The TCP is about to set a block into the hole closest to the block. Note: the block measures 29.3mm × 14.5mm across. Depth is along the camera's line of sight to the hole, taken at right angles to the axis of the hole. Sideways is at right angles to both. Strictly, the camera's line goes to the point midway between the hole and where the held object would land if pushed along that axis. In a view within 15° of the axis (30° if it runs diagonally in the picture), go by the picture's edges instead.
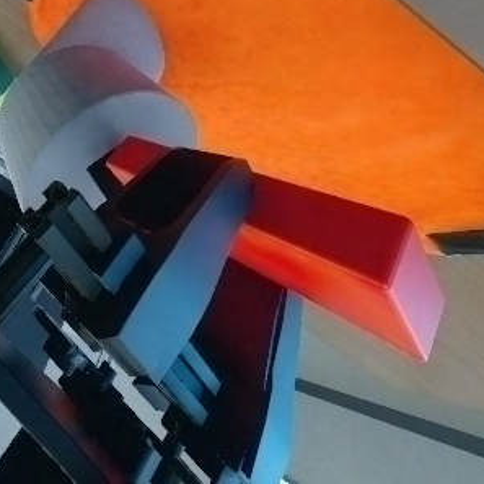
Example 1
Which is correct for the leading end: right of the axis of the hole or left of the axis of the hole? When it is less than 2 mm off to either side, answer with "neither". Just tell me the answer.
Right
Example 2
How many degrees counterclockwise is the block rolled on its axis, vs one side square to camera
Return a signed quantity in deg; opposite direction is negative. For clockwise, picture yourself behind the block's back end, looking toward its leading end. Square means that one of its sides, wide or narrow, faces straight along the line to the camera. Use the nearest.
-22
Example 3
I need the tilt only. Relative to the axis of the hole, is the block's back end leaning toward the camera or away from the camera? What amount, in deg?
Toward, 14 degrees
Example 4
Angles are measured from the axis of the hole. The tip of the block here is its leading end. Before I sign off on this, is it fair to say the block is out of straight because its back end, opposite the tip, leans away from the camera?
No
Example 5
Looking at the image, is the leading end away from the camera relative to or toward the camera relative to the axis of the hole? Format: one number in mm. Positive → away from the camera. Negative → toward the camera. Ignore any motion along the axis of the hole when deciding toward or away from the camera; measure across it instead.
-7.7
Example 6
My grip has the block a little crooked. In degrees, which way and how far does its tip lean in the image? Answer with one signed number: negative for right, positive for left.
18°
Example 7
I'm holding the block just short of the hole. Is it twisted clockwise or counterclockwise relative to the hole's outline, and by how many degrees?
Counterclockwise, 5 degrees.
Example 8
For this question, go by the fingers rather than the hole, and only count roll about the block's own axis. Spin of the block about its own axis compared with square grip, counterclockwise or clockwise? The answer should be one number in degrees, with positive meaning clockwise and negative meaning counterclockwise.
-5
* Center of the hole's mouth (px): (120, 178)
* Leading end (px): (136, 172)
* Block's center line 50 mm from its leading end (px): (249, 221)
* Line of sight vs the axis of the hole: 50 degrees
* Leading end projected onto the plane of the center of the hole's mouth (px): (125, 158)
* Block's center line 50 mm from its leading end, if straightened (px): (228, 286)
